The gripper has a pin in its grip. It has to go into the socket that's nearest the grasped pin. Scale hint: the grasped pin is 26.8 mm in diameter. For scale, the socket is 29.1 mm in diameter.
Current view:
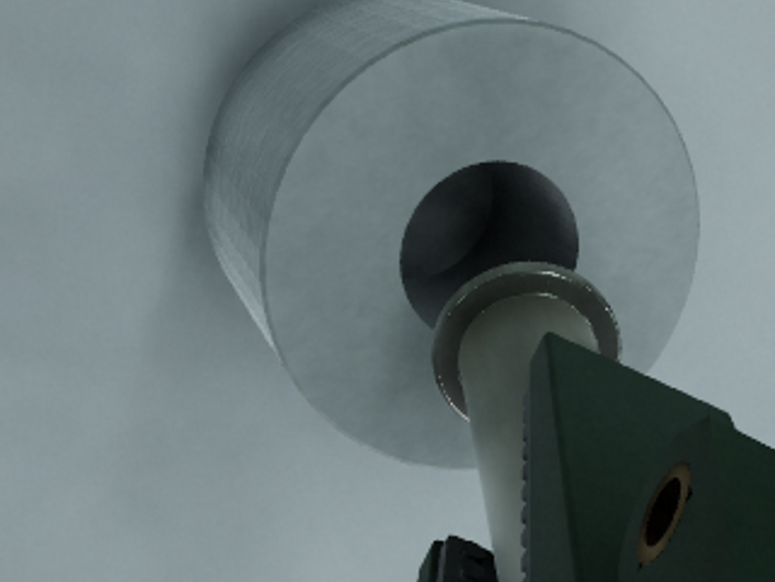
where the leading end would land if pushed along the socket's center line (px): (483, 311)
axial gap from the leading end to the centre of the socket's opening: 16.9 mm
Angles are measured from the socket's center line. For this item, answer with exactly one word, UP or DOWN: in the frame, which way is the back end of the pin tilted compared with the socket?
DOWN
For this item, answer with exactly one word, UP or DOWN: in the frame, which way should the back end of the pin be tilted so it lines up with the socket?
UP
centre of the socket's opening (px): (491, 254)
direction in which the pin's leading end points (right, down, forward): [-0.04, -0.39, 0.92]
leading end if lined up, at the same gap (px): (532, 285)
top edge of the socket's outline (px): (492, 161)
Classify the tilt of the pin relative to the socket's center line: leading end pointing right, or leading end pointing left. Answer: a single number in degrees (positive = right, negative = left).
14
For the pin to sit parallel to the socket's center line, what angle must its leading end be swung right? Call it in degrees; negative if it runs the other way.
-14
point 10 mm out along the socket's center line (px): (514, 272)
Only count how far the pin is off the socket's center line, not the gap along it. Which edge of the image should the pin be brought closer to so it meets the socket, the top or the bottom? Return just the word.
top
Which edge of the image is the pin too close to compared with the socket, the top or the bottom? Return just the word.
bottom
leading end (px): (524, 345)
